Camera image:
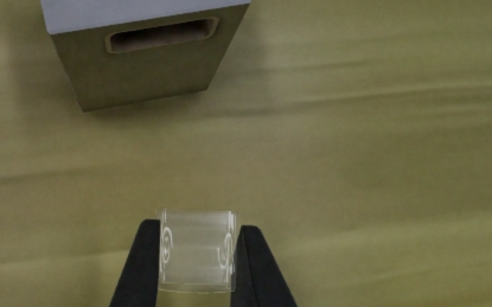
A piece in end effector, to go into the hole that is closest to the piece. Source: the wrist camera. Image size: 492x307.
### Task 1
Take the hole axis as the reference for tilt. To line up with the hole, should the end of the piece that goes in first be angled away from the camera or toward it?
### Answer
toward
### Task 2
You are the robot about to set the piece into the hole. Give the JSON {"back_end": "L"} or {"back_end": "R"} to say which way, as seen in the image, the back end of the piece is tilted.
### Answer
{"back_end": "L"}
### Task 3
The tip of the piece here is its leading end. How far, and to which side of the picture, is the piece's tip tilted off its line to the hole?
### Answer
13.6° to the right
